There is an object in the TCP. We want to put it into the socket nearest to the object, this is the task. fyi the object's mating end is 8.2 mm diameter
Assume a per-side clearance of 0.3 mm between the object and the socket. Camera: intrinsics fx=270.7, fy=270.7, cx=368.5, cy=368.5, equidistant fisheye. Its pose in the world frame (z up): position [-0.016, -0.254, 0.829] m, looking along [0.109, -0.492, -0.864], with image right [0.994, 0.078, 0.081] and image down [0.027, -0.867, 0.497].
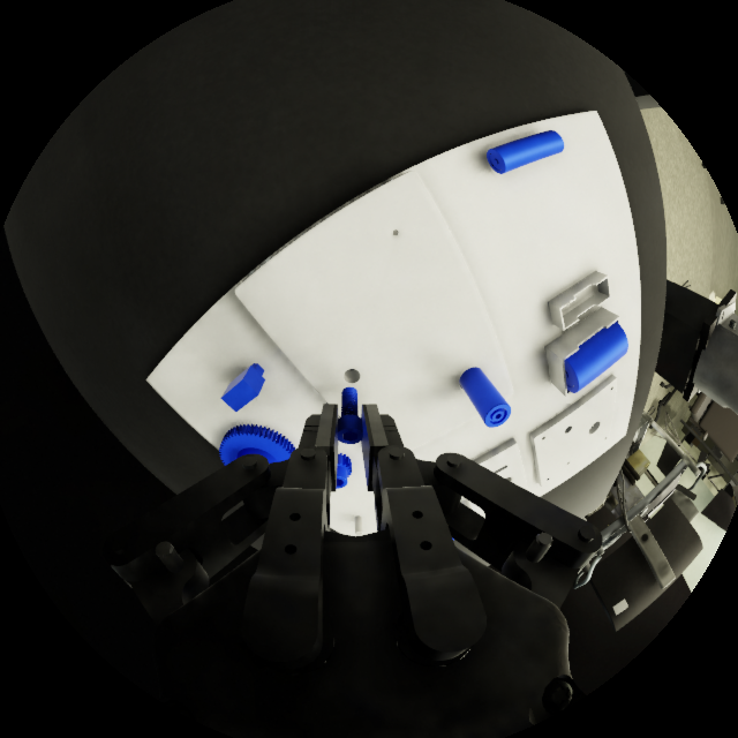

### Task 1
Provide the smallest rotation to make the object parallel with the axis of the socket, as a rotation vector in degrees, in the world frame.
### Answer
[-11, 0, 0]
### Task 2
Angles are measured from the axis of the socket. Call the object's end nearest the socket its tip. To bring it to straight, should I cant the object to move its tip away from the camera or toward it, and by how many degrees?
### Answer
Tip away from the camera, 11°
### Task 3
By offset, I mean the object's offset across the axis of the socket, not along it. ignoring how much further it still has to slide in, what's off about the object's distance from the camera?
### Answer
it's too far
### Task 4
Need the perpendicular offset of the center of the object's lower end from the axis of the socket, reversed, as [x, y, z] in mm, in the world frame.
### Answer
[1.4, 3.2, 0.0]
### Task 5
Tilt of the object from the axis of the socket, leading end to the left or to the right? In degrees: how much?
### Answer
1° right
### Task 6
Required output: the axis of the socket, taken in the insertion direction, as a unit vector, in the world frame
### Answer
[0.00, 0.00, -1.00]
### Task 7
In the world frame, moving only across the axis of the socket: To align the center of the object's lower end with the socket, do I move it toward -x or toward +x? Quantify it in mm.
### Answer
1.4 mm +x
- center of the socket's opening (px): (351, 376)
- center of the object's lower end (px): (349, 392)
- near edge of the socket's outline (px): (351, 369)
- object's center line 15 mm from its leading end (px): (349, 414)
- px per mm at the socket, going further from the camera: 1.5
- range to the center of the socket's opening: 15.0 cm
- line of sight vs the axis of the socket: 31°
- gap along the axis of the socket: 10.8 mm
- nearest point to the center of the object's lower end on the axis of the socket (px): (352, 387)
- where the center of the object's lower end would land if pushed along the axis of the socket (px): (349, 381)
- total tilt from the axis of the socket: 11°
